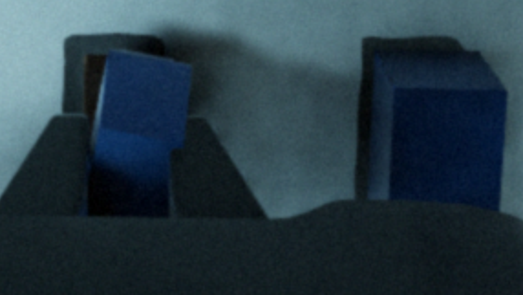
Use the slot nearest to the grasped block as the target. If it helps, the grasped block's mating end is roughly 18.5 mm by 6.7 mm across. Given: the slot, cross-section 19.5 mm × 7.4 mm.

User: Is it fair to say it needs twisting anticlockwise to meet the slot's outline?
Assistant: Yes
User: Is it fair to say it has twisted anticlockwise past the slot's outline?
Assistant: No
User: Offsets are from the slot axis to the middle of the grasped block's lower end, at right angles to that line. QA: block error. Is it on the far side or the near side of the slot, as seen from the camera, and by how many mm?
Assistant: Near side, 1.1 mm
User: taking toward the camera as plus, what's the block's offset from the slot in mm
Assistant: +1.1 mm
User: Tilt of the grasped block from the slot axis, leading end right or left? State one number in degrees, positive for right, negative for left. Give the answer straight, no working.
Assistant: -1
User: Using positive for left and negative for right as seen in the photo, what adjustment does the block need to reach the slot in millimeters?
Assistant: +2.3 mm
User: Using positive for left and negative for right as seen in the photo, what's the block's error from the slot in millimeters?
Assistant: -2.3 mm
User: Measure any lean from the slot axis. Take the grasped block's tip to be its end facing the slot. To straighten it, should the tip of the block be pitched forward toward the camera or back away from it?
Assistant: The tip should be pitched forward toward the camera.
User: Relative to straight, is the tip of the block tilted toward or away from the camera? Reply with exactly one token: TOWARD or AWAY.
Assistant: AWAY
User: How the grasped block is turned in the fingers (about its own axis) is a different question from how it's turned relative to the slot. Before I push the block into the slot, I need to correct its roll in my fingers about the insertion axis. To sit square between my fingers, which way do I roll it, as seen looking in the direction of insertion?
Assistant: Counterclockwise
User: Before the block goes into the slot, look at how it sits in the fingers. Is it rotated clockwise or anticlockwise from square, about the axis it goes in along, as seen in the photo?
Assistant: It's rotated clockwise from square.
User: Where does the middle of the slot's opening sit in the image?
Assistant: [112, 130]
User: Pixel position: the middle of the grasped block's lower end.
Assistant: [132, 127]
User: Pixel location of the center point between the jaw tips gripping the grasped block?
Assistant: [119, 149]
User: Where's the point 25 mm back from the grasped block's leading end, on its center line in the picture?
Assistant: [132, 178]
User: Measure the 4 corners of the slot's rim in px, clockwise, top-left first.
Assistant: [82, 53], [144, 54], [142, 205], [82, 204]
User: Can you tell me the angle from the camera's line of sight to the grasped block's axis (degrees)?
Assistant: 13°
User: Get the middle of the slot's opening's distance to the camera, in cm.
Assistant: 19.7 cm
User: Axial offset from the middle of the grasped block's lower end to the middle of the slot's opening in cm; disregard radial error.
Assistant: 0.14 cm
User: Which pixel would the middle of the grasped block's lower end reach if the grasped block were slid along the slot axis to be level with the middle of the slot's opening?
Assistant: [132, 123]
